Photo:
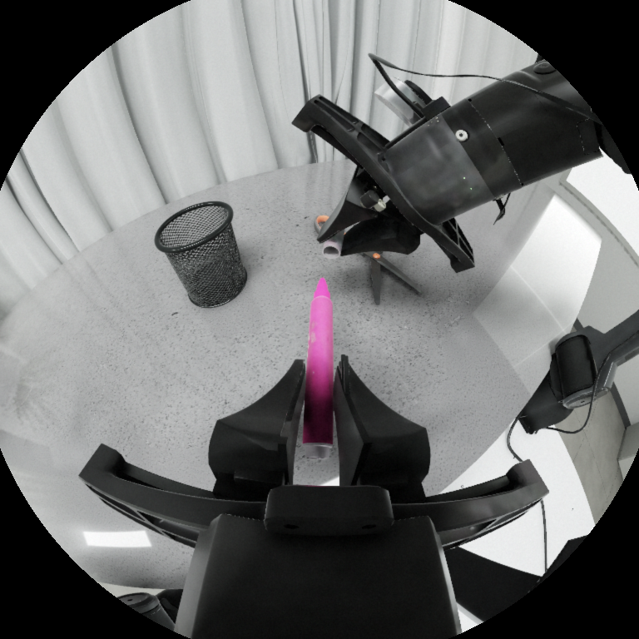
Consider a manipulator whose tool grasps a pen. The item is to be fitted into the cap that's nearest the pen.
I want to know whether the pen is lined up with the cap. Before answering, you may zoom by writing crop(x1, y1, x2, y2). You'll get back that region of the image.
crop(250, 220, 350, 320)
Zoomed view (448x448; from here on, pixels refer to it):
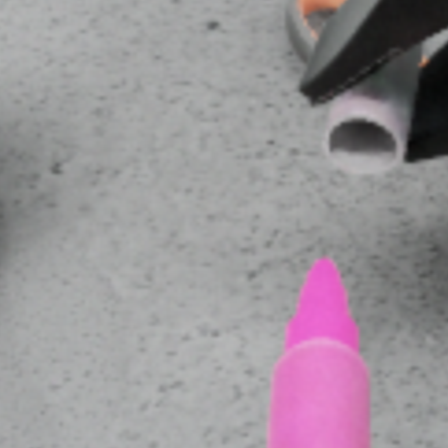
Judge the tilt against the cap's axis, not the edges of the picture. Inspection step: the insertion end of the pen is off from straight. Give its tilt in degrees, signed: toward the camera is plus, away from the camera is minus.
-8°
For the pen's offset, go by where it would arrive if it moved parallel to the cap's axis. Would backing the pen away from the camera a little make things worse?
Yes
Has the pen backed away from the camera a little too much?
Yes
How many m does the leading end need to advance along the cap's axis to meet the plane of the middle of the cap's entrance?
0.0248 m
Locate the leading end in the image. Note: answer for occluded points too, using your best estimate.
(324, 260)
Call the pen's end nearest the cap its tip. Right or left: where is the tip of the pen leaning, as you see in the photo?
left
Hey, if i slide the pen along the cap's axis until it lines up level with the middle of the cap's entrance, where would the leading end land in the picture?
(347, 160)
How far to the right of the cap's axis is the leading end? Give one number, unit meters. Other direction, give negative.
-0.0021
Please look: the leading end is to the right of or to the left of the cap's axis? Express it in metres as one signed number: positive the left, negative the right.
+0.0021
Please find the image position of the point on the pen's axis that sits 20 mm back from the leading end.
(321, 347)
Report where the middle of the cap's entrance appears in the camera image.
(362, 145)
